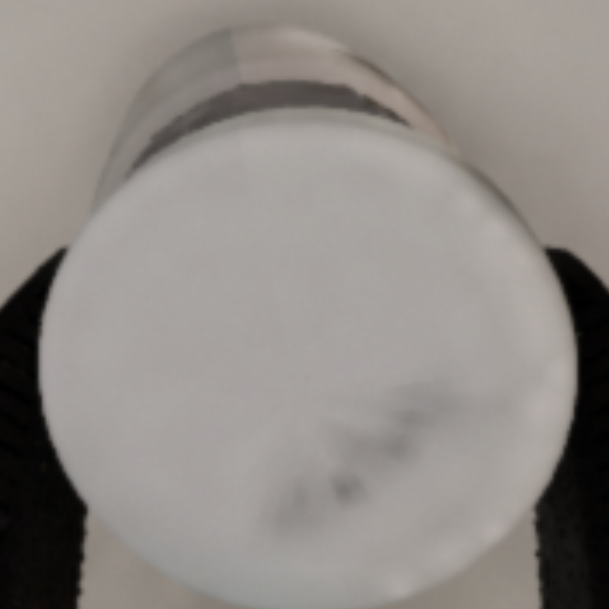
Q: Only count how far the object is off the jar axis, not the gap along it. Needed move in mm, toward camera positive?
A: 2.1 mm
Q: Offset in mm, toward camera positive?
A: -2.1 mm
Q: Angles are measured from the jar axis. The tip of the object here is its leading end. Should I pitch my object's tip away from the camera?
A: No.
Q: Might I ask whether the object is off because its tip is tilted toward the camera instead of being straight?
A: No
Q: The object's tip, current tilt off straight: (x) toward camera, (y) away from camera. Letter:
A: y
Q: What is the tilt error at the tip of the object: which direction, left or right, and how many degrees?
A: Right, 8°
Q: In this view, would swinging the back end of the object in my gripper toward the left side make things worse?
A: Yes
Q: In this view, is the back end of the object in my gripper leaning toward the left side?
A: Yes
